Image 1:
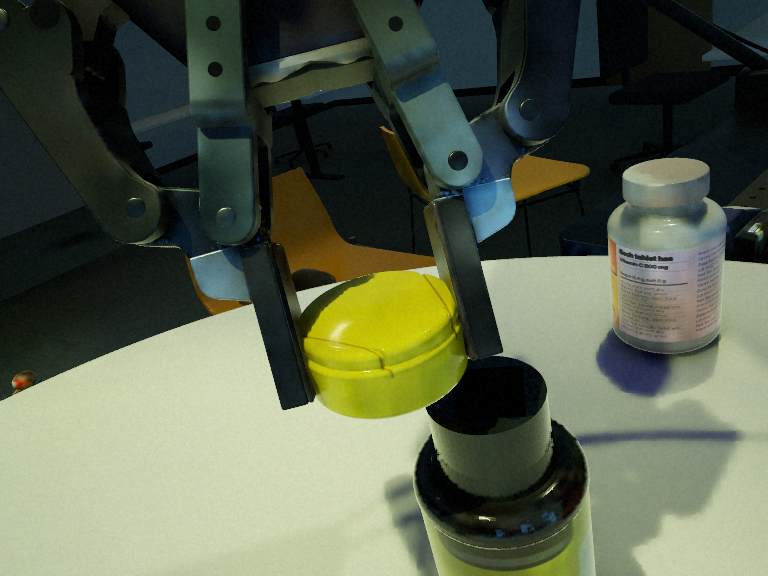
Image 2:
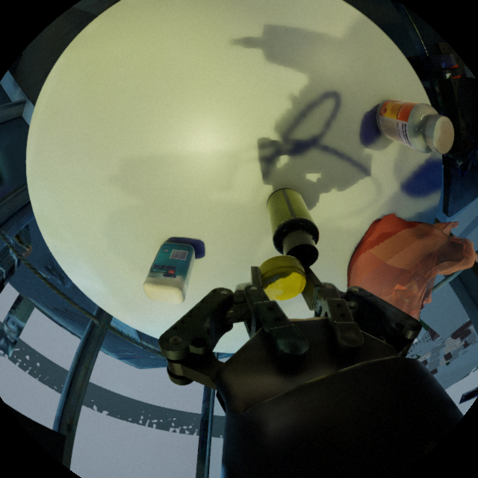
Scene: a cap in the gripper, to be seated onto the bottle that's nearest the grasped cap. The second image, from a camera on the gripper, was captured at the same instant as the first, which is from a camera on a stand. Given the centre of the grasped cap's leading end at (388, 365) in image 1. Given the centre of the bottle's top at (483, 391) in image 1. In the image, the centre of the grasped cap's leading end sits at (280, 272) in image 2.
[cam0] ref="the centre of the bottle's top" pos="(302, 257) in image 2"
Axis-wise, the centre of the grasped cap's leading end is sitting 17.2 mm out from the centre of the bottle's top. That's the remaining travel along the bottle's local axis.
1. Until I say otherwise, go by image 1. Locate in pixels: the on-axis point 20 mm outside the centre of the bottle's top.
(472, 329)
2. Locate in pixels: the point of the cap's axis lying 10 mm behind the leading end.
(380, 332)
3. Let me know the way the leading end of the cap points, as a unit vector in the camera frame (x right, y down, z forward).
[0.20, 0.87, 0.46]
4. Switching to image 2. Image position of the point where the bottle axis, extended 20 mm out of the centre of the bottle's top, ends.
(306, 273)
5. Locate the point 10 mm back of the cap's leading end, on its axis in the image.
(281, 281)
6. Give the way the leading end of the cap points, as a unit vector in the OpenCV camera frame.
[0.01, -0.62, 0.78]
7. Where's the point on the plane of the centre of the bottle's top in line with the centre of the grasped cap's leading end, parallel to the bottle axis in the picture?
(277, 258)
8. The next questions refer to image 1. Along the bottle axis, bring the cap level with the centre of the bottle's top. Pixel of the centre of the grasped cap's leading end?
(402, 417)
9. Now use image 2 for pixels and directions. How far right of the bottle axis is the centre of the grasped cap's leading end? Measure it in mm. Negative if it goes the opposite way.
-22.0
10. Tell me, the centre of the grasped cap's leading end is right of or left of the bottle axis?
left
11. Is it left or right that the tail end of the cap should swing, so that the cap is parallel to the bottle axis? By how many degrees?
1° left
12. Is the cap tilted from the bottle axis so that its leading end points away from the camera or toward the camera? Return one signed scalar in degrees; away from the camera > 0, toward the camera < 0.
-1
